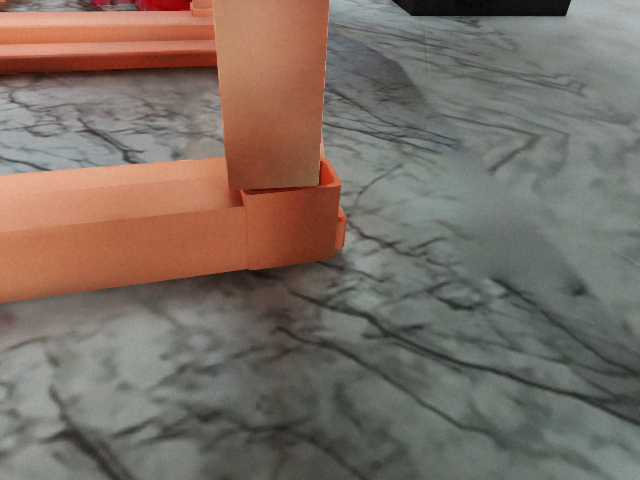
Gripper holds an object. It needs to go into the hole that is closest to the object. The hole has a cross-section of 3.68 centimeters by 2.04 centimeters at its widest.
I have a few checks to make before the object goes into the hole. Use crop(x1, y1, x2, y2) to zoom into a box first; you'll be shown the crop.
crop(80, 0, 420, 340)
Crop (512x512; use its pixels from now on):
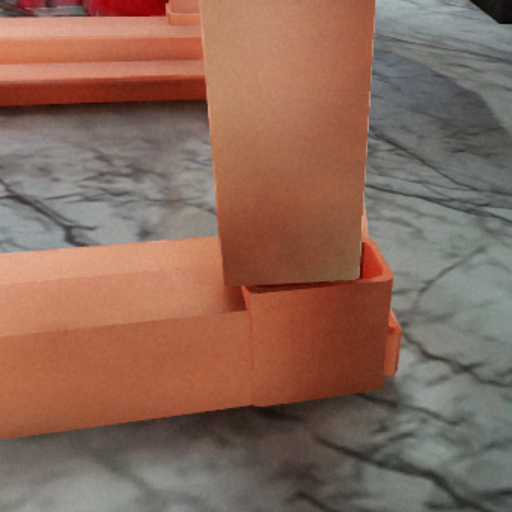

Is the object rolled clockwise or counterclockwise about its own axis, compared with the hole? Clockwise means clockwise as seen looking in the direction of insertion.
Clockwise

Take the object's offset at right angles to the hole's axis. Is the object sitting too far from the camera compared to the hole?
No

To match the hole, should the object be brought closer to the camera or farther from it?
Farther

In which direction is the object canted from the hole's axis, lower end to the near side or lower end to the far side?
Far side

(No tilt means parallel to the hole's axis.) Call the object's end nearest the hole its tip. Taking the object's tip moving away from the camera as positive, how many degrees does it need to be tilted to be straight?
-1.6°

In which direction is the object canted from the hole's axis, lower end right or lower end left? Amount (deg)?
Right, 0.6°

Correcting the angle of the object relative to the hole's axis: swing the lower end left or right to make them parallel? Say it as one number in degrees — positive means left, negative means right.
0.6

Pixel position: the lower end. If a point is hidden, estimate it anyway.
[288, 262]

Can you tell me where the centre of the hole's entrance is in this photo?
[313, 263]

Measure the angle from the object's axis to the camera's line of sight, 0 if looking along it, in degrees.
57.1°

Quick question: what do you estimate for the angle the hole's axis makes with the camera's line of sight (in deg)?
58.6°

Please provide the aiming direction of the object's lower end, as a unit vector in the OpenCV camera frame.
[-0.05, 0.76, 0.65]

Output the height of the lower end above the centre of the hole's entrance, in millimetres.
2.3 mm

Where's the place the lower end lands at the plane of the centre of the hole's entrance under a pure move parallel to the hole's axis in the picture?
[288, 269]

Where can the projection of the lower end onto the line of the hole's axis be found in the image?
[314, 256]

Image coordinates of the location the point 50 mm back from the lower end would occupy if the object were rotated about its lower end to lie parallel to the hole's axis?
[288, 73]
